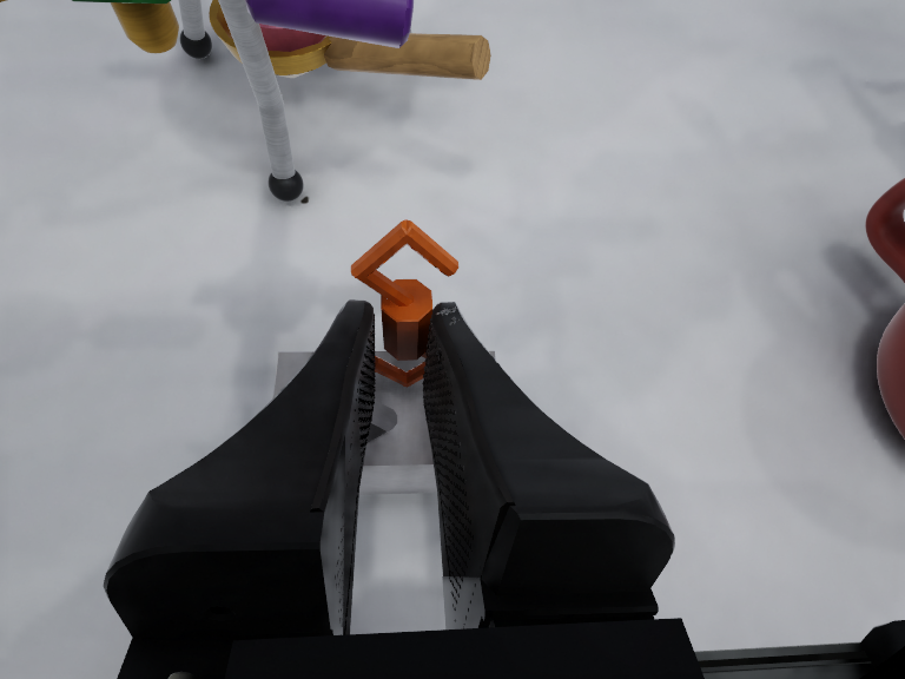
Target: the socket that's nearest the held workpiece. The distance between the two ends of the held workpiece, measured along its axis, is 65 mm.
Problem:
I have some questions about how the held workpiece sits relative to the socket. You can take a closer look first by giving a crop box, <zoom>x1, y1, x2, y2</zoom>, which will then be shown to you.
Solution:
<zoom>240, 200, 550, 510</zoom>
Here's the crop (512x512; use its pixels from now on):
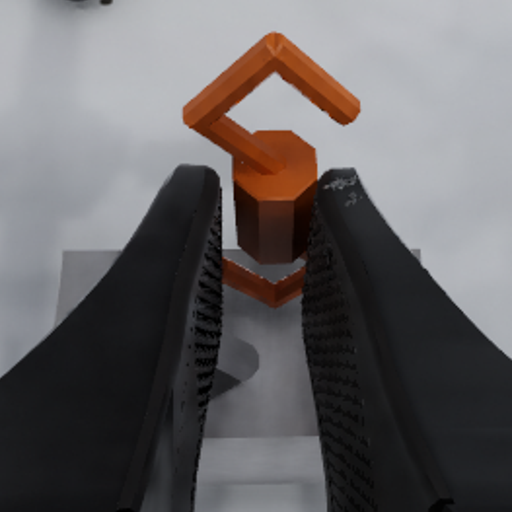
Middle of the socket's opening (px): (178, 362)
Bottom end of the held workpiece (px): (274, 300)
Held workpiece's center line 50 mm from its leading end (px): (274, 124)
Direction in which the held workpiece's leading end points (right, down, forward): [-0.07, 0.50, 0.86]
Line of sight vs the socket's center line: 19°
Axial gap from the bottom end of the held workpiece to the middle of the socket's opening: 2.4 mm
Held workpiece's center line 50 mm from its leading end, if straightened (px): (273, 144)
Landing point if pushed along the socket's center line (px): (274, 306)
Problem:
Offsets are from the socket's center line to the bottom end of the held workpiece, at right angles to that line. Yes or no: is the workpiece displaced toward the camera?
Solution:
No
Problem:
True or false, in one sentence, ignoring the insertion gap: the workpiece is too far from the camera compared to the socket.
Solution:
True, it is too far from the camera.
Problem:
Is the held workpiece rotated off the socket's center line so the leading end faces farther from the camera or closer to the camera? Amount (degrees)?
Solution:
Closer, 3°
